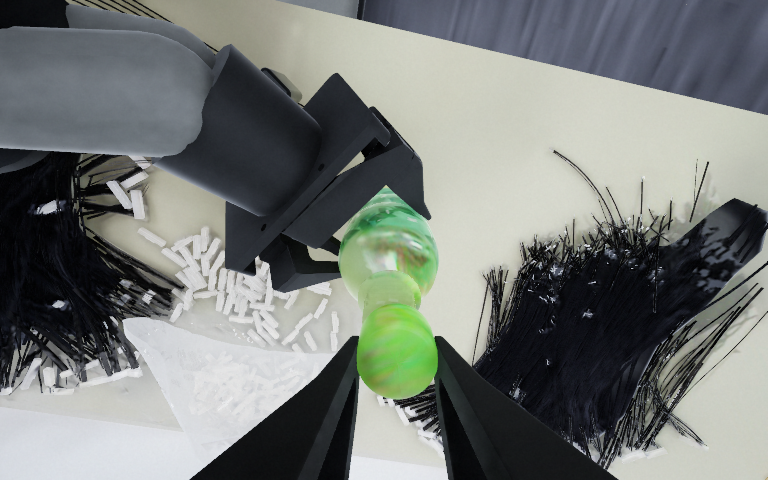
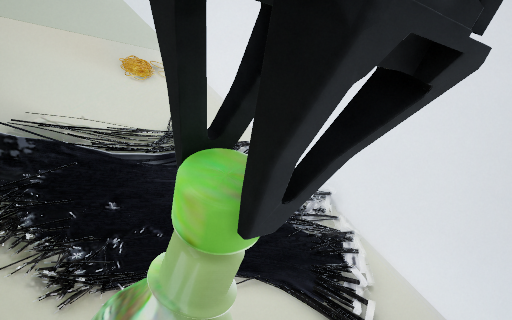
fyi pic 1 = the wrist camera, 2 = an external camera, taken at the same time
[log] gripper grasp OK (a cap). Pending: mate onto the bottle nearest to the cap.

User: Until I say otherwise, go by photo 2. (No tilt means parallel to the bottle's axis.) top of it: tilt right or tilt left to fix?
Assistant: right
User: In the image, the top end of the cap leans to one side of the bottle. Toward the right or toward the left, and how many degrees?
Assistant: Toward the left, 9°
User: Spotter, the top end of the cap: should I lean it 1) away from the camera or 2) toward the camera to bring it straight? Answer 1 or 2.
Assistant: 1
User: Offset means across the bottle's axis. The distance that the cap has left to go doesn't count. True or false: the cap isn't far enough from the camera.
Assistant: False
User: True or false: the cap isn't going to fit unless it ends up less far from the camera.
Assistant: True
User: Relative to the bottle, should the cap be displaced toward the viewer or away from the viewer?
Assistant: Toward the viewer
